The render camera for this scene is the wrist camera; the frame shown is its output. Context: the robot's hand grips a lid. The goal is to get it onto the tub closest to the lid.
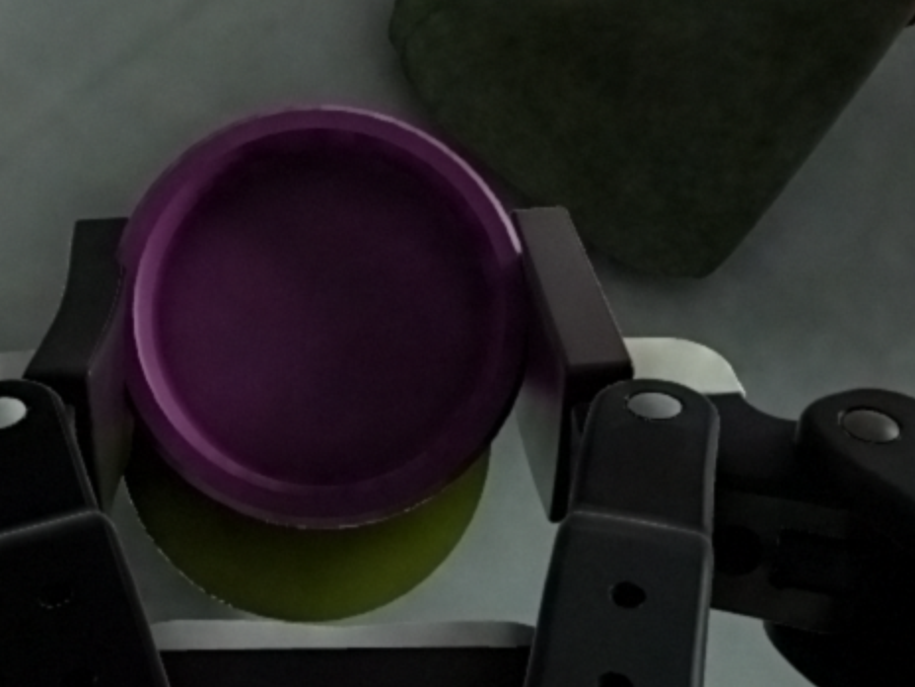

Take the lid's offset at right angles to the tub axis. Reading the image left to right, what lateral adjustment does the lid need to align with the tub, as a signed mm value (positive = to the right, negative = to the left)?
-1 mm
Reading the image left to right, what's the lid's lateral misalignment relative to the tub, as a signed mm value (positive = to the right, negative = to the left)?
+1 mm
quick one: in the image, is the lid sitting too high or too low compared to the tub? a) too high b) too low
a
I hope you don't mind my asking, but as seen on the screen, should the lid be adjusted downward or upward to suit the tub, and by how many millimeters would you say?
Downward, 12 mm
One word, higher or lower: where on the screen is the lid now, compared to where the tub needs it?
higher
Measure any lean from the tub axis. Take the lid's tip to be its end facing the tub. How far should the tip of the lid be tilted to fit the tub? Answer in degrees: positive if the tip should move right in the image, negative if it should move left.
-10°
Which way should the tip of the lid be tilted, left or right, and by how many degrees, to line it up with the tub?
Left, 10 degrees
